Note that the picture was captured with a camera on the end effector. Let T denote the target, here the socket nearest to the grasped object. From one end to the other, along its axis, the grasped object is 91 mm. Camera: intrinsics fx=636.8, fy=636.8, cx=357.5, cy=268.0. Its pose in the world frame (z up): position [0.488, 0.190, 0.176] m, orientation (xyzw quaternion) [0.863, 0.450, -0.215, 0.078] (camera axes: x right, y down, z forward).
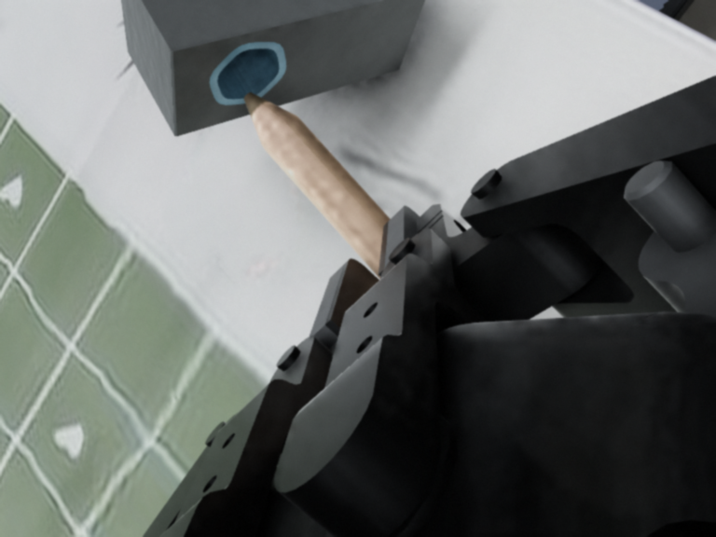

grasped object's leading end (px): [247, 96]
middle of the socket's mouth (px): [249, 74]
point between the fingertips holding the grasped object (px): [398, 279]
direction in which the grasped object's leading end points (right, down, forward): [-0.66, -0.74, 0.09]
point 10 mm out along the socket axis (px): [267, 103]
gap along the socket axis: 3.2 mm
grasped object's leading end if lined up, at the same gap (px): [254, 83]
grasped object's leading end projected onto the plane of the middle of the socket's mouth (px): [242, 87]
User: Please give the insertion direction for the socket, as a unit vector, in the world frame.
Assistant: [-1.00, 0.00, 0.00]
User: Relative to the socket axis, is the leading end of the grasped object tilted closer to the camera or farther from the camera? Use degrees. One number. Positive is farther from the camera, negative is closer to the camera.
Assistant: -12
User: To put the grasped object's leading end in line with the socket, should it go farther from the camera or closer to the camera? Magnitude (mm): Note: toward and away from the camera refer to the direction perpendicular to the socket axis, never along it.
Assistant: 2.7 mm closer
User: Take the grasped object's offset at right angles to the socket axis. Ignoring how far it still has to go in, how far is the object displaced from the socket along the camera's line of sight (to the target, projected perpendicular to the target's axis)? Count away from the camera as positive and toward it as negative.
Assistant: +2.7 mm
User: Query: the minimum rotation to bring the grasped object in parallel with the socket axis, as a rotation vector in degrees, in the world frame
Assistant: [0, -15, -5]
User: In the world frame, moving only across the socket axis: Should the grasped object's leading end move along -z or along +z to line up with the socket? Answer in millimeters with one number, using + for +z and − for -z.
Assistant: 1.5
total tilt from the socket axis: 16 deg
